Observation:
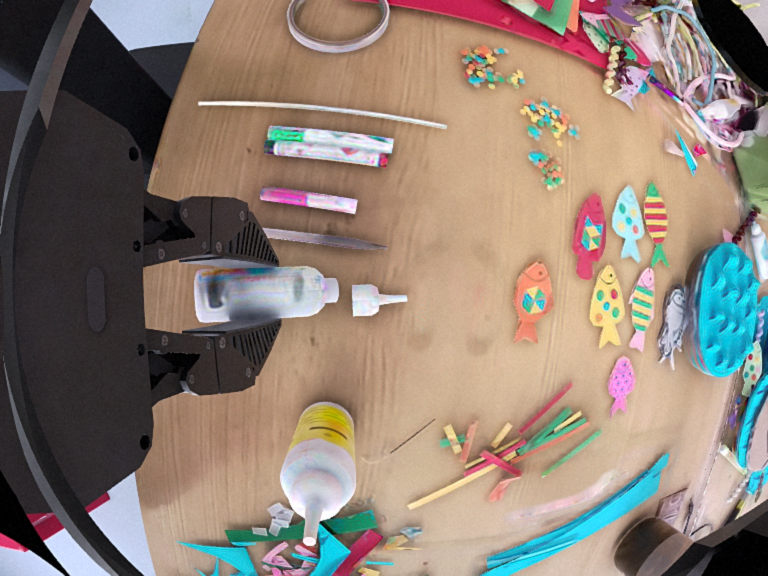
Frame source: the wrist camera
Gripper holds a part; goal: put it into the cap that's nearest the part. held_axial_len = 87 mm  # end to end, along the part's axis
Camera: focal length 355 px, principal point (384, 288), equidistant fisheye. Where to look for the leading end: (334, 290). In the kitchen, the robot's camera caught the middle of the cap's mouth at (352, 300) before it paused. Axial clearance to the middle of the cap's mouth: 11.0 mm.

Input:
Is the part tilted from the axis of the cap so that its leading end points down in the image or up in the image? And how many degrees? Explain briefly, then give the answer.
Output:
Leading end at (334, 290)
50 mm back along its center line: (256, 293)
If it were straight, that would be at (258, 293)
The difference has a component of 0.9 px down in the image
At about 1.61 px/mm, that's 0.9 / 1.61 = 0.6 mm
Its tail end leans asin(0.6 / 50) = 1° that way, so its leading end points up in the image
Final answer: up, 1°
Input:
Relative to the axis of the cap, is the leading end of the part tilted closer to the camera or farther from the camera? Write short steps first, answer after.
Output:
If it were straight, the part would be seen about 92° from end-on
It's seen about 72° from end-on
Its tail end leans 92 - 72 = 20° closer to the camera, so its leading end points farther from the camera
Final answer: farther
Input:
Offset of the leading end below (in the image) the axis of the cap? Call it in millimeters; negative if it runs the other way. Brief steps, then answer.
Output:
Leading end at (334, 290), cap at (352, 300)
Gap along the axis ≈ 11.0 mm
Pushed straight in, it lands at (352, 289)
Its miss has a component of 11.4 px up in the image
Scale that way ≈ 1.57 px/mm
Offset = 11.4 / 1.57 = 7.3 mm
Final answer: -7.3
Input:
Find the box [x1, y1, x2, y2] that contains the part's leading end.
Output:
[331, 277, 338, 302]
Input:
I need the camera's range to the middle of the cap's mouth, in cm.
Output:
22.7 cm
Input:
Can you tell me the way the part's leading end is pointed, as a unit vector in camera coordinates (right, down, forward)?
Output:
[0.90, -0.04, 0.44]
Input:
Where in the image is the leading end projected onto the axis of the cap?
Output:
(335, 301)
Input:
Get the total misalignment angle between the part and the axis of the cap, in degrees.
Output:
21°
